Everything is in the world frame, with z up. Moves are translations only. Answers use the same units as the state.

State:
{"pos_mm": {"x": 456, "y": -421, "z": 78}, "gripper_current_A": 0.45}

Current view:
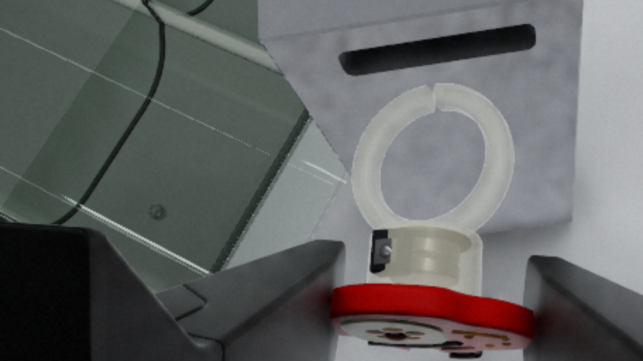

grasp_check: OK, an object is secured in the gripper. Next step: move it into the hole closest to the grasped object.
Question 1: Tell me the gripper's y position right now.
-421
